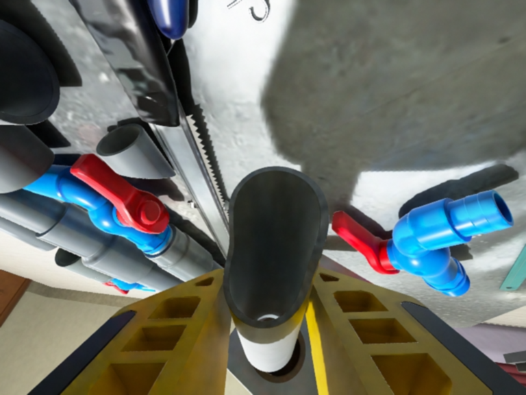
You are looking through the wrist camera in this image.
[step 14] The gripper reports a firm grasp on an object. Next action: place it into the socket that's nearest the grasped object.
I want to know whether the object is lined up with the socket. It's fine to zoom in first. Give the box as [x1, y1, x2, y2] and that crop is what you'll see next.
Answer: [120, 205, 310, 395]
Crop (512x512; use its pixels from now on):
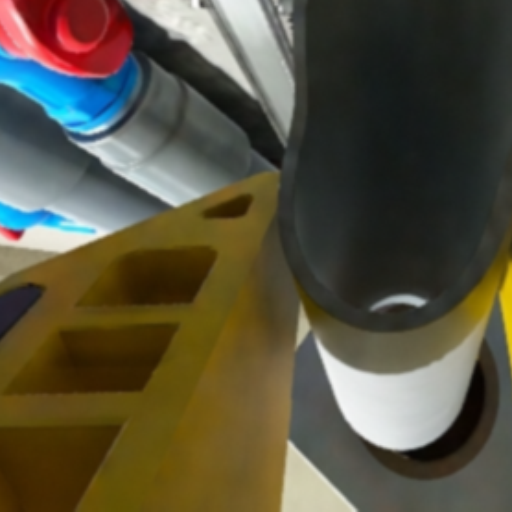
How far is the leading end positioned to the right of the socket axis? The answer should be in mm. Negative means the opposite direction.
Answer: -2.5
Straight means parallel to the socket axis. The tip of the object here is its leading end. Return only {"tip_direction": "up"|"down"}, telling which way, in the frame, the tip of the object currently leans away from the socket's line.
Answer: {"tip_direction": "down"}
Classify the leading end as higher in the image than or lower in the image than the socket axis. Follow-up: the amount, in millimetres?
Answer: Higher, 1.1 mm
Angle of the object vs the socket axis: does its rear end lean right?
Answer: Yes
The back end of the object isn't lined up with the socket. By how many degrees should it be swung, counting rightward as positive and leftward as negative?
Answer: -7°
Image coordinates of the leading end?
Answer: [400, 366]
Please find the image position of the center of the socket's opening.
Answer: [422, 383]
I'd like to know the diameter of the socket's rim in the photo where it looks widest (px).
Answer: 147 px
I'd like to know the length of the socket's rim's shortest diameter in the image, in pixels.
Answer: 124 px
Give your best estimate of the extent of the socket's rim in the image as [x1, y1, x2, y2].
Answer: [361, 314, 485, 461]
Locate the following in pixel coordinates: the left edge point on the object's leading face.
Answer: [332, 365]
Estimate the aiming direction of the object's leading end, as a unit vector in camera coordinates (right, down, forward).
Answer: [0.02, 0.69, 0.73]
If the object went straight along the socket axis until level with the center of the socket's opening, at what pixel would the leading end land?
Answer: [411, 378]
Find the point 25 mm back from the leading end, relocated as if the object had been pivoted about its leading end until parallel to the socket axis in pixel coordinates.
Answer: [382, 348]
